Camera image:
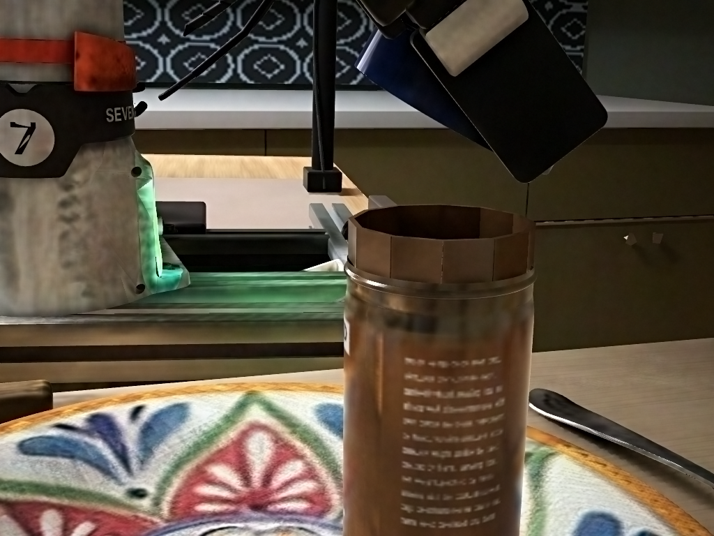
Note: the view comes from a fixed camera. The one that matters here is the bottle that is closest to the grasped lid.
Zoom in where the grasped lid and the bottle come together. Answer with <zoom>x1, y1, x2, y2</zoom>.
<zoom>240, 0, 620, 380</zoom>
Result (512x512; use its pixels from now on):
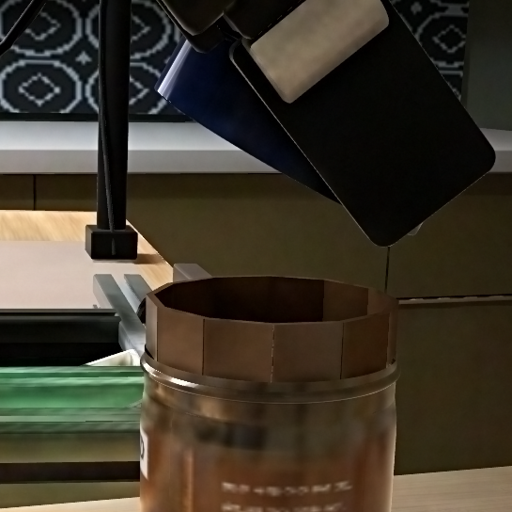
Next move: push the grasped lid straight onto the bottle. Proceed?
No. Tilt the grasped lid's upper end 27° left, pivoting on its bottom. Shift the grasped lid 1.1 mm left and 2.2 mm to the far side. Then slide it straight on.
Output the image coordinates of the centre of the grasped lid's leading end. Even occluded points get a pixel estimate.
(284, 160)
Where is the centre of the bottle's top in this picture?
(271, 295)
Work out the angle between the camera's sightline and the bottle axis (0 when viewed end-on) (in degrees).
79°
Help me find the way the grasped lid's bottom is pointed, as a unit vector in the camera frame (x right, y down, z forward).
[-0.47, 0.84, 0.28]
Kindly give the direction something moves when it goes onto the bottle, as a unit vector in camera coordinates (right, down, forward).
[-0.02, 0.97, 0.25]
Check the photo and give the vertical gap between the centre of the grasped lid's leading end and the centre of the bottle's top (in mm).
23.9 mm
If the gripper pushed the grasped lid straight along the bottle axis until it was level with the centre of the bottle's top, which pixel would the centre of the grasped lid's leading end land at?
(277, 298)
